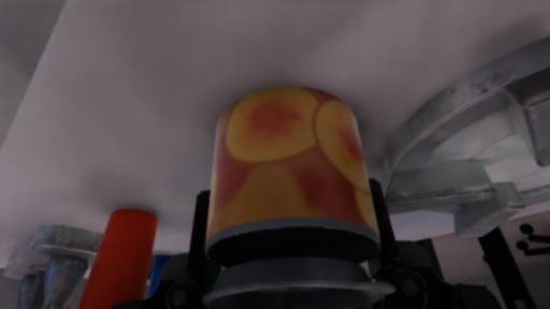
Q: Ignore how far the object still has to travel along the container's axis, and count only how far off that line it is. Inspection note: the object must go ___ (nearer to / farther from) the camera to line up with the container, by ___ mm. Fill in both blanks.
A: Nearer to, 12.0 mm
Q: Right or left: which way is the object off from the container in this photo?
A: It's off to the left.
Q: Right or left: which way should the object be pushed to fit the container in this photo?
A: It should be pushed to the right.
